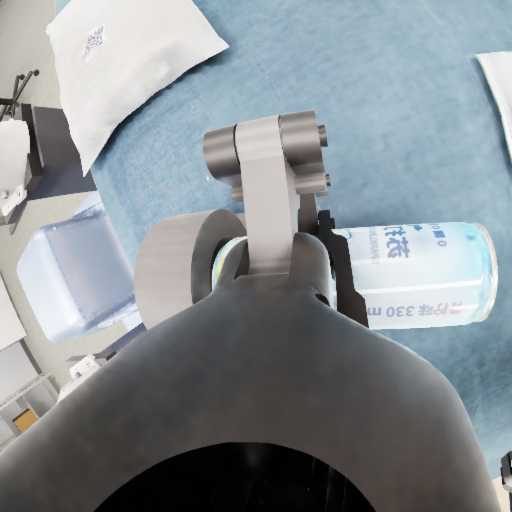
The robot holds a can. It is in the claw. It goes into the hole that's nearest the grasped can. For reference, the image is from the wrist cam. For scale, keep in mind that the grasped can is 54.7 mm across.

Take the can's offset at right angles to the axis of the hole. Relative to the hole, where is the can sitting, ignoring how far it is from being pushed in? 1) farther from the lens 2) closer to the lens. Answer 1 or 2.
2
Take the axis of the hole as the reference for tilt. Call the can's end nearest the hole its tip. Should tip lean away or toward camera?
toward
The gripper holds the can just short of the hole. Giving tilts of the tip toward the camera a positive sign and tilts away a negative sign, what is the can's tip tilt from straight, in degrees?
-4°
